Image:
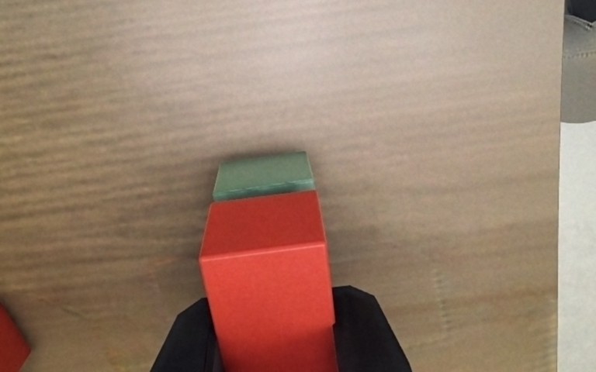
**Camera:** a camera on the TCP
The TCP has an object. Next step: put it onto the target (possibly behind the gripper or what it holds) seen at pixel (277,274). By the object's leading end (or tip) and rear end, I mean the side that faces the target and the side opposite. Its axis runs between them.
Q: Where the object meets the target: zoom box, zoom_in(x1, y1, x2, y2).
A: zoom_in(80, 32, 420, 372)
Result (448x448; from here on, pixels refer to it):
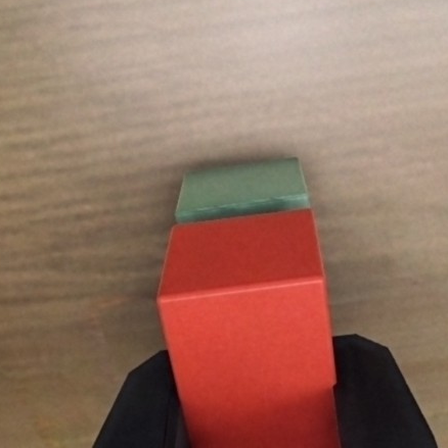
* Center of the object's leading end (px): [260, 331]
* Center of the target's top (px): [260, 319]
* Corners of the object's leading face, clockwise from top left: [171, 223], [312, 205], [337, 425], [216, 440]
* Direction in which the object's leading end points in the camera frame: [-0.05, -0.42, 0.91]
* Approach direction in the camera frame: [-0.06, -0.34, 0.94]
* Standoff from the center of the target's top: 6 mm
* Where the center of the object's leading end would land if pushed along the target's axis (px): [260, 319]
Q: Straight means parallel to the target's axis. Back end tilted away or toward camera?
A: away
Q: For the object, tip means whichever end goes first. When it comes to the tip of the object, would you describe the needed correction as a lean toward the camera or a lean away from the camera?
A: Away
